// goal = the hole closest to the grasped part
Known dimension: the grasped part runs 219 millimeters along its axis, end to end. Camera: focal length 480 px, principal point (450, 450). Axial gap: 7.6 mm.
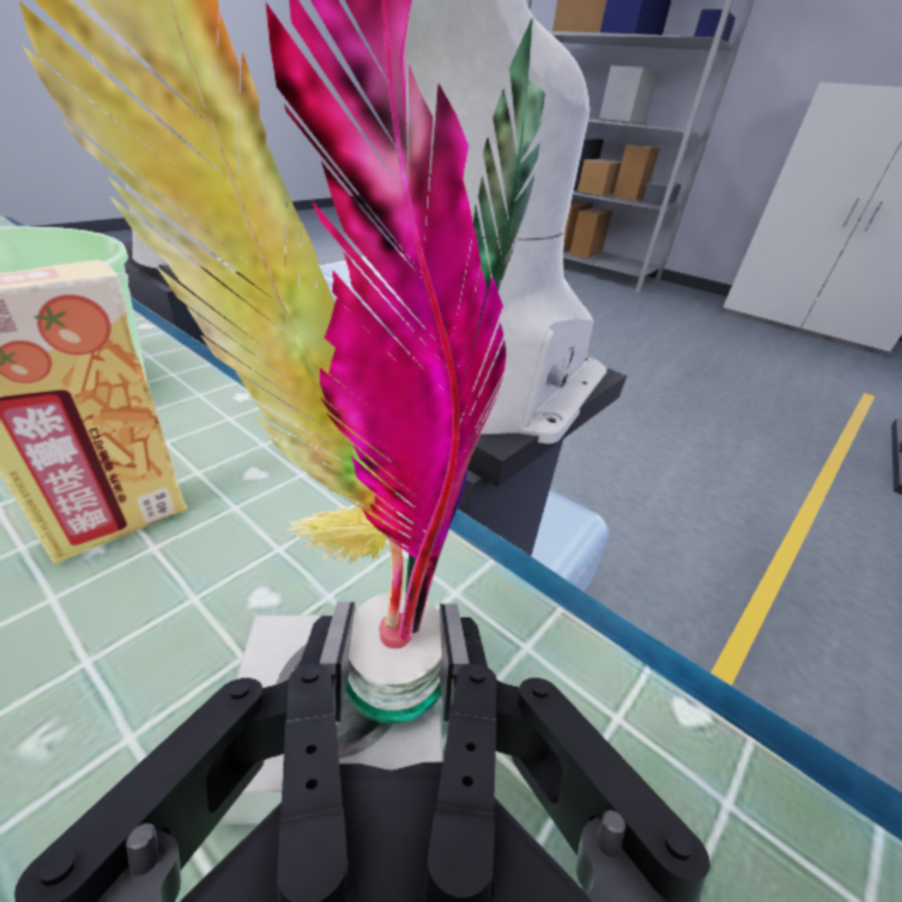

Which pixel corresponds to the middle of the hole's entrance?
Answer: (340, 687)
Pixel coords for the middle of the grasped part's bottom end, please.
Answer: (395, 669)
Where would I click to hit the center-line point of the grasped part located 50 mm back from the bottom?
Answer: (395, 592)
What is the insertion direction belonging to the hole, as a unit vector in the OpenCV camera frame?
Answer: [-0.09, 0.80, 0.59]
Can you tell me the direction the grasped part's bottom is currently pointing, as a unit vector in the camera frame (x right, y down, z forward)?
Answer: [-0.07, 0.80, 0.60]
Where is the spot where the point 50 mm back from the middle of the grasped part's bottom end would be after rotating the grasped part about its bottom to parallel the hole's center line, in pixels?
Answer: (398, 590)
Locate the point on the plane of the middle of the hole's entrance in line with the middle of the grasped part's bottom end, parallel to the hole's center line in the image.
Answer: (395, 679)
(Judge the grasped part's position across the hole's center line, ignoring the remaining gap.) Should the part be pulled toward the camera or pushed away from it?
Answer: pulled
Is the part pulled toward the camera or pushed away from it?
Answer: pushed
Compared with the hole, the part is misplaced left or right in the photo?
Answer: Right
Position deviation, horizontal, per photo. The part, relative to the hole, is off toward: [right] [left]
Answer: Right
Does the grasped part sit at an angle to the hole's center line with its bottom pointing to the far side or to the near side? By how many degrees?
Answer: Far side, 1°
